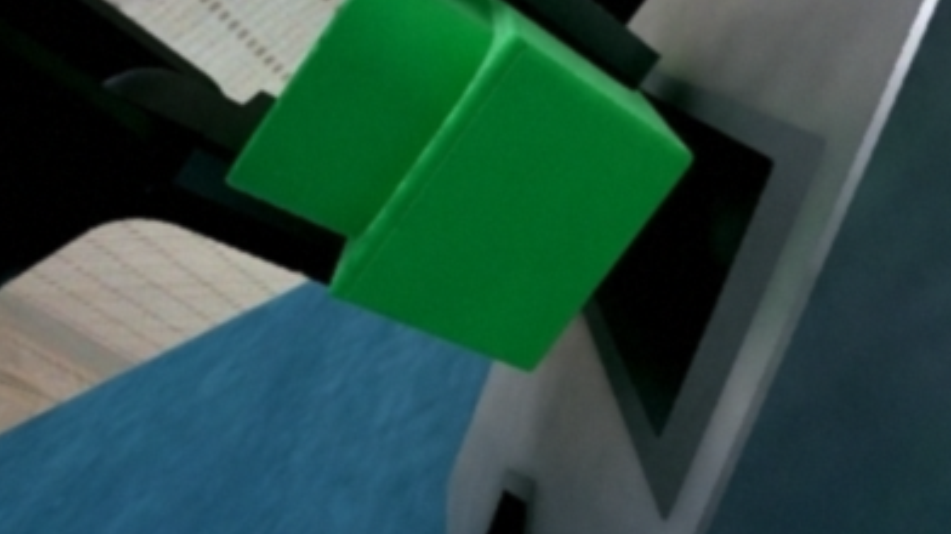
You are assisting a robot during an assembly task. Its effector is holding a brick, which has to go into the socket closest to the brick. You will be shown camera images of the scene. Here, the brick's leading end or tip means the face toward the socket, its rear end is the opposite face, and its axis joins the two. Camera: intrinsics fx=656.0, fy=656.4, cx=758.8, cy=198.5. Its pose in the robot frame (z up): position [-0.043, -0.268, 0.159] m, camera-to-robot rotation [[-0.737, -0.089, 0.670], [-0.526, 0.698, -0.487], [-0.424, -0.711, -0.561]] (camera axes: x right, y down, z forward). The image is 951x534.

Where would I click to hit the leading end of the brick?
[574, 170]
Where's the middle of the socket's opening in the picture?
[641, 214]
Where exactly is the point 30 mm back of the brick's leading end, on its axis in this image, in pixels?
[379, 53]
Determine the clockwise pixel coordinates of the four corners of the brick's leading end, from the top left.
[601, 46], [696, 158], [529, 376], [506, 176]
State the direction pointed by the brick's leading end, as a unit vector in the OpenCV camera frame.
[0.70, 0.48, 0.53]
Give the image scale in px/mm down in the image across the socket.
6.8
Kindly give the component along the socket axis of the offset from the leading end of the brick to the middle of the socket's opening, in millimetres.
9.2 mm
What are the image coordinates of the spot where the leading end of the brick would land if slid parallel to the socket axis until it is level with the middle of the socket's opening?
[629, 187]
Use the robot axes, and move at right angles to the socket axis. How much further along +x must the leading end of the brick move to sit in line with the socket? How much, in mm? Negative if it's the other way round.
-8.7
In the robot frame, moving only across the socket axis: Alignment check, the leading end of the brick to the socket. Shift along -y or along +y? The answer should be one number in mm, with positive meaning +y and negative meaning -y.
5.3
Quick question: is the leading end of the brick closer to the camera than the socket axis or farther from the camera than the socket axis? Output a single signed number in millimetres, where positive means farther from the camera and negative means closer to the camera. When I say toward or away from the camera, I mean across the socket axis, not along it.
9.6
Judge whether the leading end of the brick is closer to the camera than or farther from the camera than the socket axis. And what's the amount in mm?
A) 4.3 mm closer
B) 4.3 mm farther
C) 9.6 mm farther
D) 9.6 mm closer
C
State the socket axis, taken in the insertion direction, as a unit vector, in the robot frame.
[-0.33, -0.47, -0.82]
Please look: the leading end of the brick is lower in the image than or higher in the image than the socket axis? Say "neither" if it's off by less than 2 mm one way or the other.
Higher
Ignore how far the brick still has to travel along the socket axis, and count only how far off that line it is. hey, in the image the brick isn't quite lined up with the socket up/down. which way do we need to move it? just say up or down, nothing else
down
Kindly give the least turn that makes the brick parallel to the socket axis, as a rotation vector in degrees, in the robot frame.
[-11, 8, 0]
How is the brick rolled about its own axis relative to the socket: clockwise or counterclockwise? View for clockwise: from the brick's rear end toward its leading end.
Clockwise
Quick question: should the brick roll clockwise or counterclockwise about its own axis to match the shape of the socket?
Counterclockwise
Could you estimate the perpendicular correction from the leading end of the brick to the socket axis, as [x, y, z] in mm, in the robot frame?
[-8.7, 5.3, 0.5]
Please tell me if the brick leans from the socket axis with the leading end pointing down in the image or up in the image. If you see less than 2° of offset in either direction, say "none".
Down
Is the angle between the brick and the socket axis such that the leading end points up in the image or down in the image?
Down
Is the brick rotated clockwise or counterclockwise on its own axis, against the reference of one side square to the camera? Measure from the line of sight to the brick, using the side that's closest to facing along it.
Clockwise
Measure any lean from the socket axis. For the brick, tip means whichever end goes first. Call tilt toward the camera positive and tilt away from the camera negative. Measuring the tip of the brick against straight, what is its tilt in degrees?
-6°
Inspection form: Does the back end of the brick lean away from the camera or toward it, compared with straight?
The back end leans 6° toward the camera.
